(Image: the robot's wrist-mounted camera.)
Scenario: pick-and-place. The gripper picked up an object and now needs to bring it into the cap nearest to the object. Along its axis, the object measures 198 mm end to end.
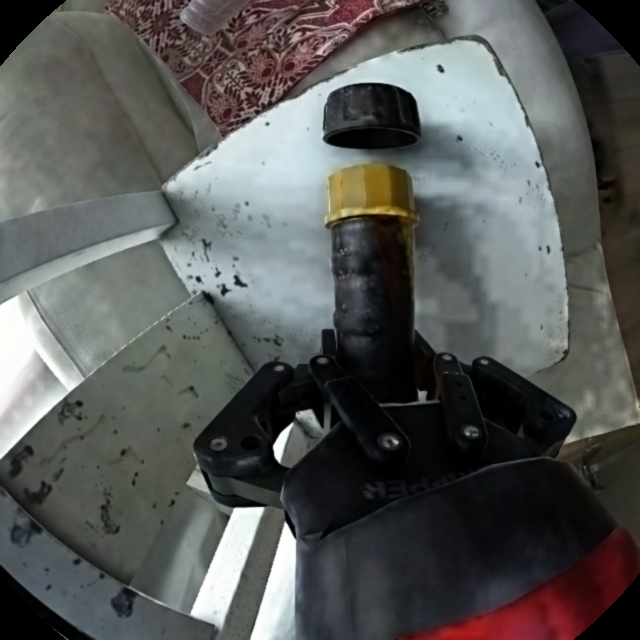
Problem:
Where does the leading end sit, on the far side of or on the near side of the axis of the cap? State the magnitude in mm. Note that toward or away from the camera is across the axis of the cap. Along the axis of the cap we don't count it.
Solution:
Can't tell exactly from this view: probably between 0.0 mm and 10.0 mm to the far side. I'd look again from closer, or from another side.

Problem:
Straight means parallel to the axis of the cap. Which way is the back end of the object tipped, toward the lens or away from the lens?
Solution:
Toward the lens

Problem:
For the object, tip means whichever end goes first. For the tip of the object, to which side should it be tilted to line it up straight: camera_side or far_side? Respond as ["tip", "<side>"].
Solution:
["tip", "camera_side"]

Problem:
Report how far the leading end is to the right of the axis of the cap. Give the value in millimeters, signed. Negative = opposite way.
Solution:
-2.6

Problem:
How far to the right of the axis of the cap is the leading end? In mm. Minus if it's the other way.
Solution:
-2.6

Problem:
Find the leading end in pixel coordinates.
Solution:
[369, 180]

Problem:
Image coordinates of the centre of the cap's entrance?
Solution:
[372, 139]

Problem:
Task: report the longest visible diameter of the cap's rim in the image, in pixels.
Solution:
90

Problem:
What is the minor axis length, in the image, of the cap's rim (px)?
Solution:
21

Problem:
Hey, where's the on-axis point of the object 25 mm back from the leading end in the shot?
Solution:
[372, 223]

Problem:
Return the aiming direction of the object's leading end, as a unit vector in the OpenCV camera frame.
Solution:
[-0.04, -0.99, -0.12]

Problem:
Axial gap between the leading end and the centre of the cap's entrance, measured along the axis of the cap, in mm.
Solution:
22.1 mm

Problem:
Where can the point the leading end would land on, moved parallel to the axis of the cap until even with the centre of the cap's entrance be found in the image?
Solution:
[367, 142]
